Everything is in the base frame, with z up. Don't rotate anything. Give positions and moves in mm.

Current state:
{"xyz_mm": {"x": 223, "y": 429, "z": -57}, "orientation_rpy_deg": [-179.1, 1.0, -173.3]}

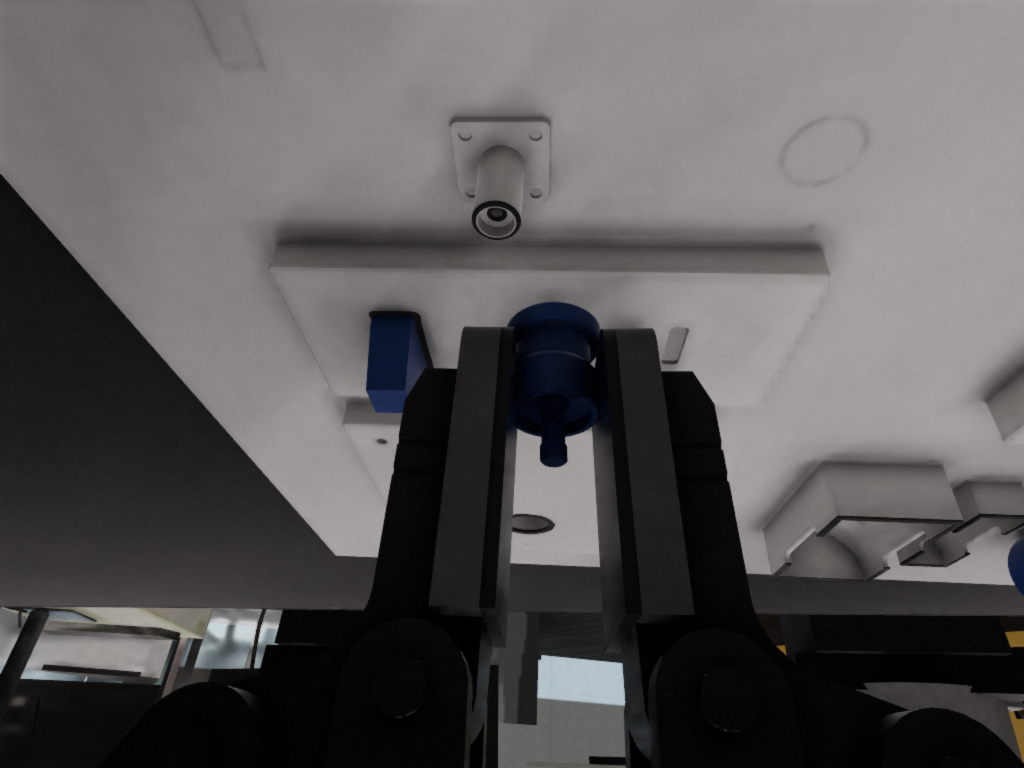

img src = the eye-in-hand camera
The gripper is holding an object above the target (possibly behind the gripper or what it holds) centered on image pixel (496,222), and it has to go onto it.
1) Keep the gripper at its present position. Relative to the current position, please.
{"x": 0, "y": 0, "z": 0}
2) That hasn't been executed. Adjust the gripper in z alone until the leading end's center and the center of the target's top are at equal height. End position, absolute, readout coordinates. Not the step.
{"x": 223, "y": 429, "z": -78}
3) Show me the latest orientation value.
[-179.1, 1.0, -173.3]
